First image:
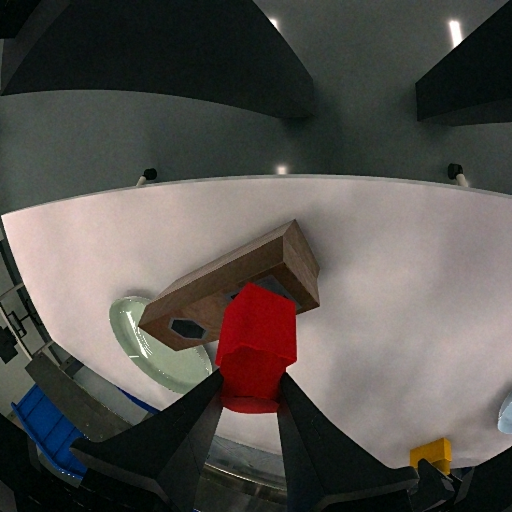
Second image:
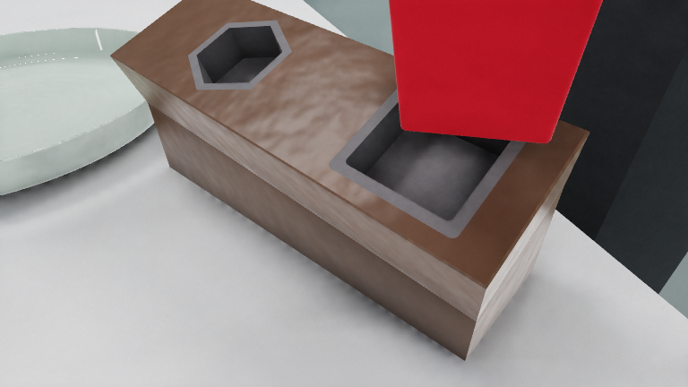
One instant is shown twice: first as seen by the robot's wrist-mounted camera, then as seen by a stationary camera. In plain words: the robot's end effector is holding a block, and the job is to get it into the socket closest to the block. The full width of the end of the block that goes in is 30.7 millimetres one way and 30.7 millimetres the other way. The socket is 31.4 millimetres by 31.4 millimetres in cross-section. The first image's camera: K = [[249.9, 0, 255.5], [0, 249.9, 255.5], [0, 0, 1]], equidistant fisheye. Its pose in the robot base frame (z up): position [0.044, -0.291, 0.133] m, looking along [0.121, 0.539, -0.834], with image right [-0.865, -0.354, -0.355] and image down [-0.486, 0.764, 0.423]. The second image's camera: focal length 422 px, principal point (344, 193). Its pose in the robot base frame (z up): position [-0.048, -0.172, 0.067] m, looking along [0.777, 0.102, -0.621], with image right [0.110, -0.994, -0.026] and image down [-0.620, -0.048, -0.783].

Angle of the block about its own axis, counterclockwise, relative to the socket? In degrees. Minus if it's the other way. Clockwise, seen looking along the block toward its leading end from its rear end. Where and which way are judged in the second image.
+24
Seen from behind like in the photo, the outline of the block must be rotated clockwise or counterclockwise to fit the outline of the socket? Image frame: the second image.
clockwise
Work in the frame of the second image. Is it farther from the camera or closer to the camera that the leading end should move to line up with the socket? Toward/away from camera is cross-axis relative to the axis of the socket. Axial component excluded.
closer
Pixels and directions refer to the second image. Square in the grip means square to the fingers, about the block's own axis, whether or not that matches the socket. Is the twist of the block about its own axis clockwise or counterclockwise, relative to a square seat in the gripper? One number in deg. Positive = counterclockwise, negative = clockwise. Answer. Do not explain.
-29
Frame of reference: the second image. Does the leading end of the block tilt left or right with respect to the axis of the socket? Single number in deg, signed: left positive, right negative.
0
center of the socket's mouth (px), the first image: (263, 302)
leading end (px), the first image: (259, 306)
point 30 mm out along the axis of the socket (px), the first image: (260, 341)
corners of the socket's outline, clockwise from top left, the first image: (229, 296), (270, 279), (296, 307), (257, 320)
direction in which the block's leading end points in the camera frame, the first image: [0.07, -0.65, 0.76]
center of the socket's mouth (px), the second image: (429, 146)
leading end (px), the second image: (479, 84)
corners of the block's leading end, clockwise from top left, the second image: (423, 37), (554, 41), (550, 145), (399, 130)
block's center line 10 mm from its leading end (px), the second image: (483, 49)
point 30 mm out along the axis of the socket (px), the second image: (427, 50)
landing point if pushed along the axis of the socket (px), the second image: (474, 124)
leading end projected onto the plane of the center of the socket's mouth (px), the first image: (260, 289)
